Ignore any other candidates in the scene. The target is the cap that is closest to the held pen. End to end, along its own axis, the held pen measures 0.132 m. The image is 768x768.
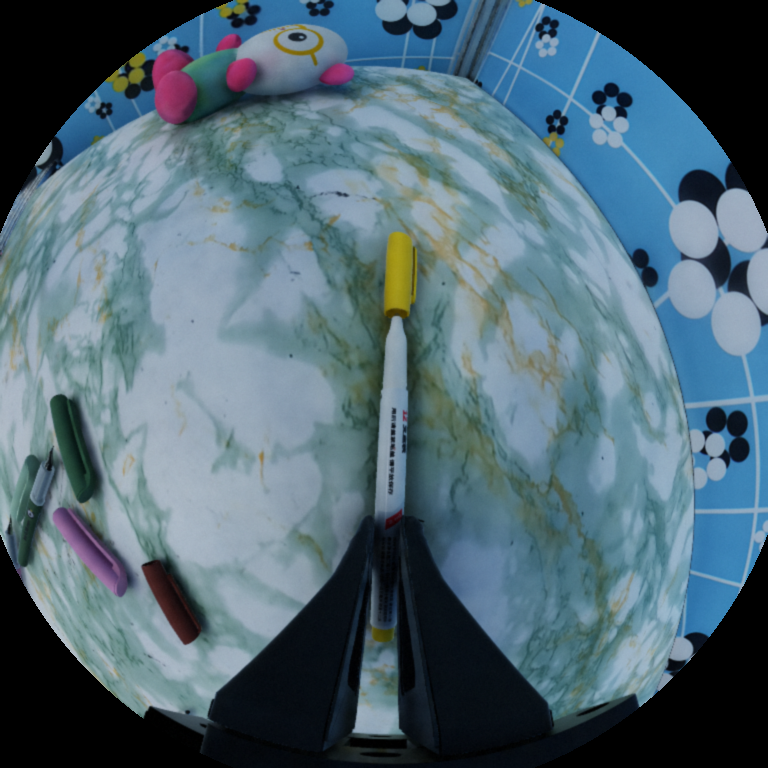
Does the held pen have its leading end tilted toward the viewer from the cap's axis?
No
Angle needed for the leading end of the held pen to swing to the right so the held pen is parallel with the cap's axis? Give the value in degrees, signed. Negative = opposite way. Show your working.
Leading end at [397, 313]
50 mm back along its center line: [392, 437]
If it were straight, that would be at [390, 437]
The difference has a component of 2.5 px to the right
At about 2.75 px/mm, that's 2.5 / 2.75 = 0.9 mm
Its back end leans asin(0.9 / 50) = 1° that way, so its leading end points to the left
Answer: 1
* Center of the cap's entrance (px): [396, 314]
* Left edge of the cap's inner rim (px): [385, 313]
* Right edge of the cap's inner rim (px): [408, 314]
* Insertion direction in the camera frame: [0.06, -0.97, 0.22]
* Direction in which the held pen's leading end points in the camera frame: [0.04, -0.97, 0.25]
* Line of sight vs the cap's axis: 63 deg
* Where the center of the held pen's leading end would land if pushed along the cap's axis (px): [397, 311]
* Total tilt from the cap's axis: 2 deg
